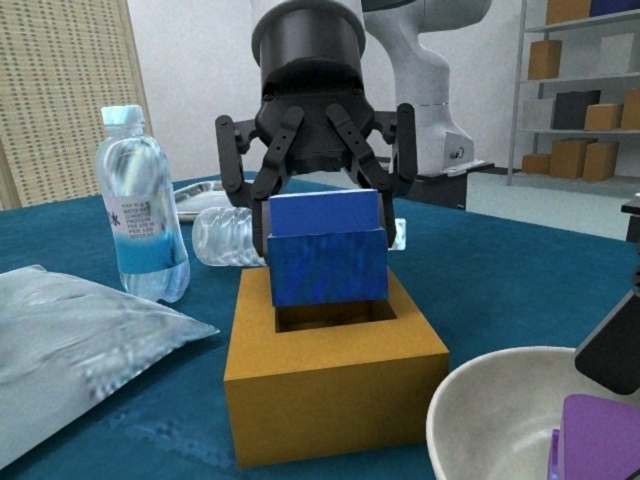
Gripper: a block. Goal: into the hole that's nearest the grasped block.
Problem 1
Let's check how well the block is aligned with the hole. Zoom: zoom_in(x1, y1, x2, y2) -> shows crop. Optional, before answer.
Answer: zoom_in(230, 180, 480, 430)
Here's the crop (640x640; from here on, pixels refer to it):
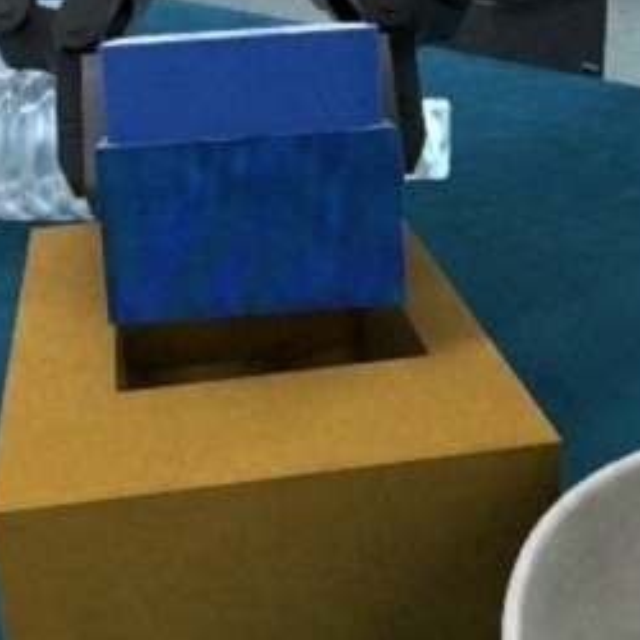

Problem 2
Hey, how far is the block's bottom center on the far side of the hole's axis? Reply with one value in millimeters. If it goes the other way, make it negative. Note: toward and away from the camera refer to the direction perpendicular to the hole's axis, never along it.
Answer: +1.0

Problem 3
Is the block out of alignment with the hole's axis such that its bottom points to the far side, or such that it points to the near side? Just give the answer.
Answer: near side

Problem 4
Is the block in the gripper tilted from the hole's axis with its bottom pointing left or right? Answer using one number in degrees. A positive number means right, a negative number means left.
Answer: 0

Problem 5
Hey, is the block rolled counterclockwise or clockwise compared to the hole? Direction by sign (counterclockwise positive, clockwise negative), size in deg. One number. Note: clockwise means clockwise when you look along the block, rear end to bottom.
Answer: -5

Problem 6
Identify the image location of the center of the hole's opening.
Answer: (253, 302)

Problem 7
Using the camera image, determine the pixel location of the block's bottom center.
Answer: (251, 276)

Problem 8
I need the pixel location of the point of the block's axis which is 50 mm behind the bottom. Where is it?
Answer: (237, 66)

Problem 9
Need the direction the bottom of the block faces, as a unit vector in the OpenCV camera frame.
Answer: [0.07, 0.99, 0.14]

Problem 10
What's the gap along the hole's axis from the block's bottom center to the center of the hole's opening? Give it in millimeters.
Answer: 6.4 mm

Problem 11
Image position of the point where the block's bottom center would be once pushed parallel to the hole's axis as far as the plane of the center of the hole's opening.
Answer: (253, 300)
